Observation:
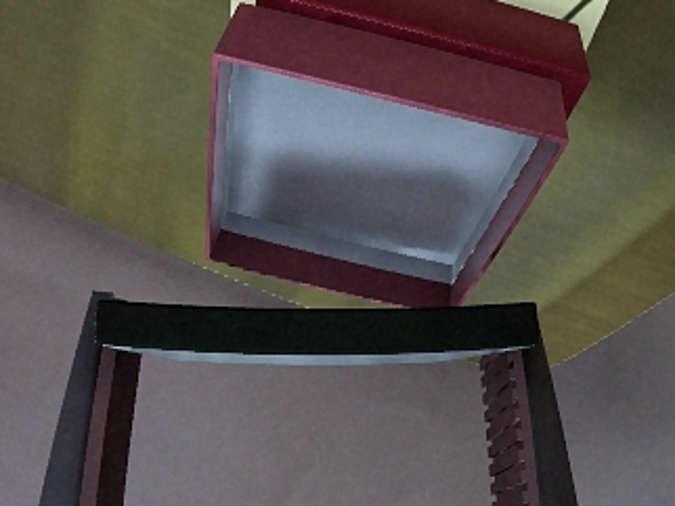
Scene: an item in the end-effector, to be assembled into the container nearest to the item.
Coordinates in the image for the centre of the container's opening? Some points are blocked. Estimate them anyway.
(356, 214)
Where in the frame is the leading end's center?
(312, 327)
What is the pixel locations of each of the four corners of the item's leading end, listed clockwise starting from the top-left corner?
(96, 298), (538, 300), (437, 335), (176, 333)
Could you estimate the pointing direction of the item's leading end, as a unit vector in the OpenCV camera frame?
[0.00, -0.90, 0.43]
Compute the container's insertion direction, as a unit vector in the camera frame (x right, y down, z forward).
[0.19, -0.66, 0.73]
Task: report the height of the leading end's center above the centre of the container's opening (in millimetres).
34.7
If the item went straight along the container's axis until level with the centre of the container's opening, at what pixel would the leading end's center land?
(337, 211)
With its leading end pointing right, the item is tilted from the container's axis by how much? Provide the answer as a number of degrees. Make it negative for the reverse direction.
-12
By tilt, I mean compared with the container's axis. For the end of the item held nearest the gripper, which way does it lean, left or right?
right
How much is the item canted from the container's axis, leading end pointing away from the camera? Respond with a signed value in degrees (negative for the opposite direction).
-22
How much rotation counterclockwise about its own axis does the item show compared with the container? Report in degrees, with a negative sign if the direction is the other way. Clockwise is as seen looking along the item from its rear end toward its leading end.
4
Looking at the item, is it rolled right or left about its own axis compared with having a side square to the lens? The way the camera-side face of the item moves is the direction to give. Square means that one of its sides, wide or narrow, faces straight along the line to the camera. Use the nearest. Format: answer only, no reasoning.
Right
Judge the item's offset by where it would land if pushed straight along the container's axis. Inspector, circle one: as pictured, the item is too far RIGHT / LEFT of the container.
Left
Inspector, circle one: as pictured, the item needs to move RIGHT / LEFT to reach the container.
Right
